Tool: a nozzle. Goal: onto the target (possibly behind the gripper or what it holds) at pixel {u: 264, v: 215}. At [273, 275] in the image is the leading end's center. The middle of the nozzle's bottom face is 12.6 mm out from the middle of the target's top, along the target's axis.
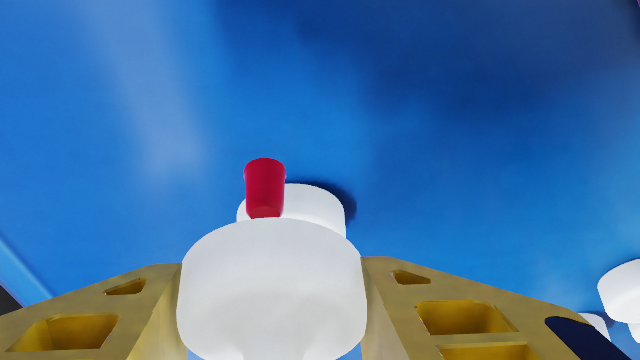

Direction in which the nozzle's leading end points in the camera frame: [-0.05, -0.73, 0.68]
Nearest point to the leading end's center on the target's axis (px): [264, 274]
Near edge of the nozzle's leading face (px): [273, 216]
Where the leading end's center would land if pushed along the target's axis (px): [273, 216]
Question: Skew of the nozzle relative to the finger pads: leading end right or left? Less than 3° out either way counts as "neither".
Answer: neither
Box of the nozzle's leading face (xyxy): [180, 216, 363, 322]
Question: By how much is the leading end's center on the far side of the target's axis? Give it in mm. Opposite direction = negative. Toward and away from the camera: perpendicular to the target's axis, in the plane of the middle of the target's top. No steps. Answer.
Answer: 0.4
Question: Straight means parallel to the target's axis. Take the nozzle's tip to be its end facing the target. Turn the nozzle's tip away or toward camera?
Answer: toward
